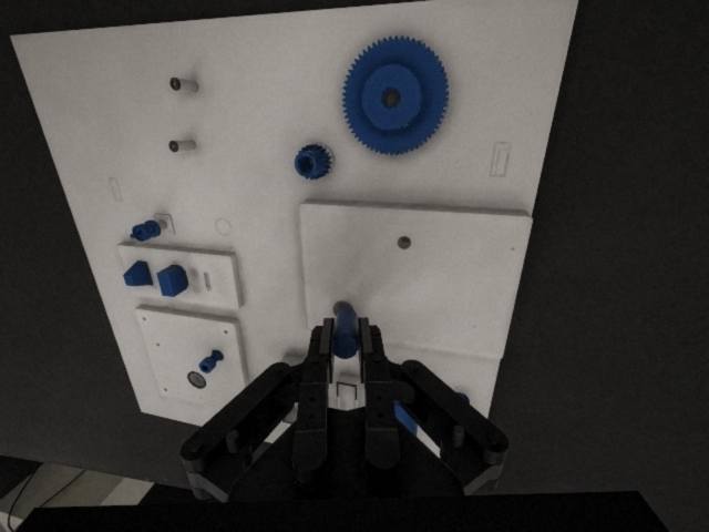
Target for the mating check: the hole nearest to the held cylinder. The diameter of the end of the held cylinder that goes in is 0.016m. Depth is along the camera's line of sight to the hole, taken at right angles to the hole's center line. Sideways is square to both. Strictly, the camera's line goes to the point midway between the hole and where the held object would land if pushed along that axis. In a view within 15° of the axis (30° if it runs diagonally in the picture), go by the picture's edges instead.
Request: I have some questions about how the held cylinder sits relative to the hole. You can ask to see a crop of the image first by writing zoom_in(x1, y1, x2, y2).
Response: zoom_in(290, 280, 410, 400)
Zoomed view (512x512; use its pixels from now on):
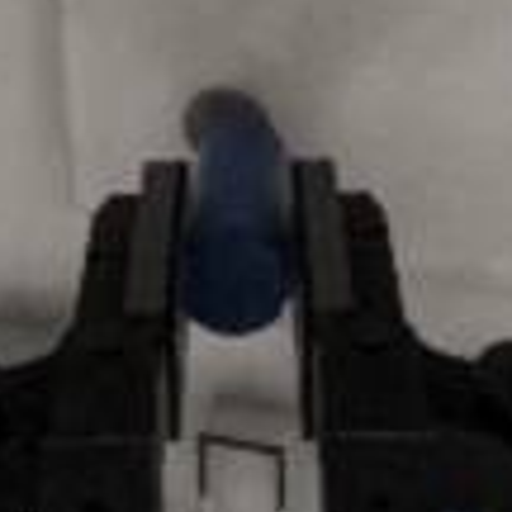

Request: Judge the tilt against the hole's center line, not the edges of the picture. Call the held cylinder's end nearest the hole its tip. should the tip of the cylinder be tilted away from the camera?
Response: no

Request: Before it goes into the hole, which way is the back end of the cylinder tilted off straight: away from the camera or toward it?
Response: The back end is tilted 18° toward the camera.

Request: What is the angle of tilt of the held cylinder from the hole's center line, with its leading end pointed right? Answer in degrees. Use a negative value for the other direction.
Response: -8

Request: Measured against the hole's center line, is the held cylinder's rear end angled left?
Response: No

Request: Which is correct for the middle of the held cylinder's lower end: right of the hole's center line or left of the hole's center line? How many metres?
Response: Right, 0.0052 m
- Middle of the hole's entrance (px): x=226, y=129
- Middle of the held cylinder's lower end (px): x=242, y=161
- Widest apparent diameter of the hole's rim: 93 px
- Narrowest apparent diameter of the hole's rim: 77 px
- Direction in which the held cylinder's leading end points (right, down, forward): [0.00, -0.19, 0.98]
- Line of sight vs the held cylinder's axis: 20°
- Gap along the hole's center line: 0.0094 m
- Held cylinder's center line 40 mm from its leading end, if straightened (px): x=171, y=303
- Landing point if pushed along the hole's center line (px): x=256, y=134
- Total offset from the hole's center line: 0.0056 m
